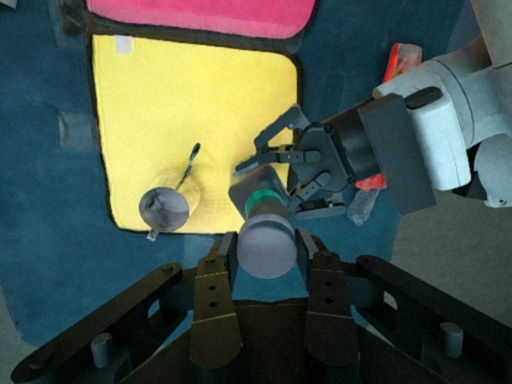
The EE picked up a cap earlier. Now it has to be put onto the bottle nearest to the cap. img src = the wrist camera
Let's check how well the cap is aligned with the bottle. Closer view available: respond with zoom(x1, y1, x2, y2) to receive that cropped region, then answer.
zoom(190, 160, 300, 270)
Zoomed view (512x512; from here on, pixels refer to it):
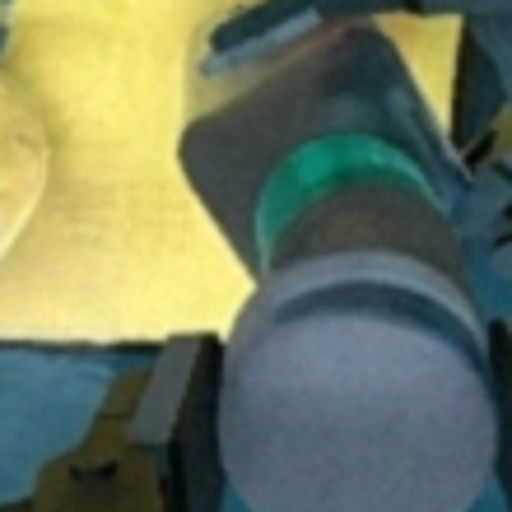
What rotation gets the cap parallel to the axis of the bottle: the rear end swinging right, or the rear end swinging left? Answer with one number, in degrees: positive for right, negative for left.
6
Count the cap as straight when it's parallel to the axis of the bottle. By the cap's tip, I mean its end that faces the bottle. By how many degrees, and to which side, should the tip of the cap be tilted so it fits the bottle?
6° to the left
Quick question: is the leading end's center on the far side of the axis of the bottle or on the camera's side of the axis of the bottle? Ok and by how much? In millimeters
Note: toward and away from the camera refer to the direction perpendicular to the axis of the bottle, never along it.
6 mm to the camera's side
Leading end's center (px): (355, 363)
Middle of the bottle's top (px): (389, 341)
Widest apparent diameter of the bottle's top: 190 px
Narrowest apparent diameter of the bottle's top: 167 px
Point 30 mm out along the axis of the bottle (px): (425, 443)
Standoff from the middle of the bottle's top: 14 mm
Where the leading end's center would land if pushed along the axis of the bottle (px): (343, 319)
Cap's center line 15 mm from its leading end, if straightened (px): (369, 416)
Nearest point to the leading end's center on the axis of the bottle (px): (405, 385)
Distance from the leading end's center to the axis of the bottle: 9 mm
